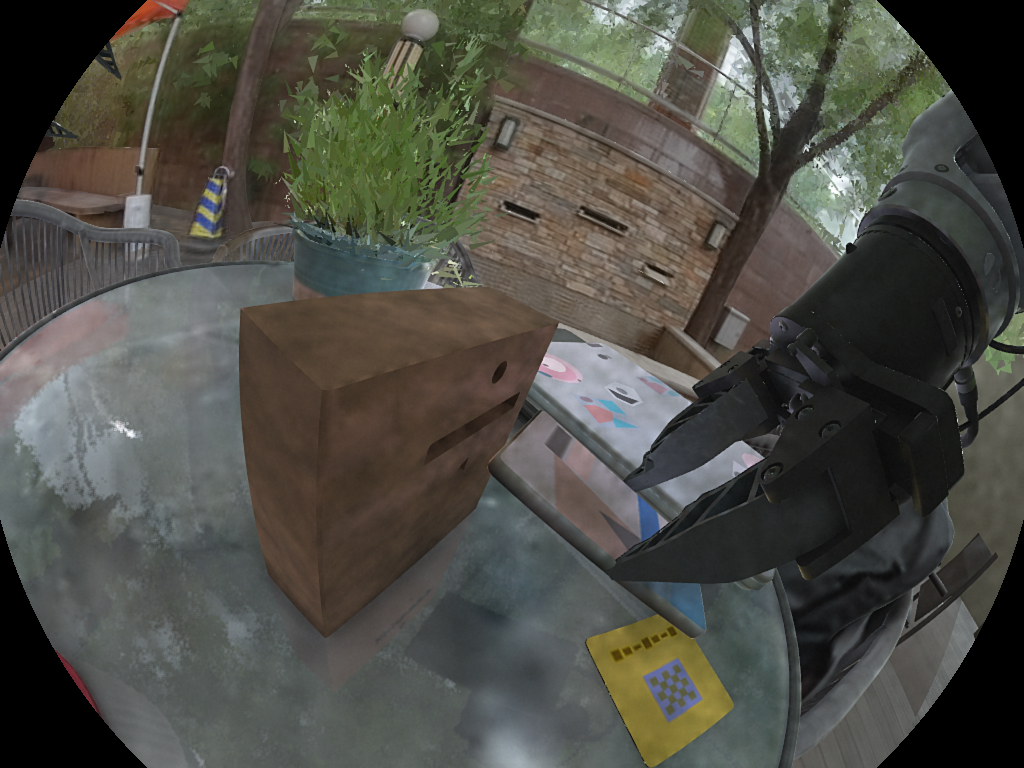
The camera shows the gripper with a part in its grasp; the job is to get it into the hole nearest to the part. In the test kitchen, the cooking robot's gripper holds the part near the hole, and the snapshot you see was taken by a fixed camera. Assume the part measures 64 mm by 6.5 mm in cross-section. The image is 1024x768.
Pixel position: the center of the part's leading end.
(517, 432)

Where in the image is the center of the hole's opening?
(479, 422)

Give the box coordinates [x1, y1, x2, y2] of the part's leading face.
[483, 407, 541, 467]

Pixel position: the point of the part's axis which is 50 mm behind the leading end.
(608, 513)

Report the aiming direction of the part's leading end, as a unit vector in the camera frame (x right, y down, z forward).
[-0.74, -0.67, 0.12]

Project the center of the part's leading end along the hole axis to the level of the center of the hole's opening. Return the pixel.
(488, 413)

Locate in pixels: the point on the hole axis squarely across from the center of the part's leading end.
(509, 442)

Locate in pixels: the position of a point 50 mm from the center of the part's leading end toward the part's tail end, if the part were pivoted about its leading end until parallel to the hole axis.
(626, 499)

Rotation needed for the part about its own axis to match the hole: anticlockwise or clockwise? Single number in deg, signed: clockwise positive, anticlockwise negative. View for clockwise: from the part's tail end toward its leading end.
-8

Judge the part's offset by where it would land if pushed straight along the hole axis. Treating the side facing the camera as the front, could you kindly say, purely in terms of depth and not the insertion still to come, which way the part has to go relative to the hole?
Toward the front

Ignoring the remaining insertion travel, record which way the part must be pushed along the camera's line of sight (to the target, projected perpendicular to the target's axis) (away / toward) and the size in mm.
Toward, 3.5 mm

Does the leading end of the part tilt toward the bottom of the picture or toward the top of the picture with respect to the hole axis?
up

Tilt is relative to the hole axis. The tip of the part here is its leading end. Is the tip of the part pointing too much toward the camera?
Yes

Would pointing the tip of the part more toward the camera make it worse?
Yes
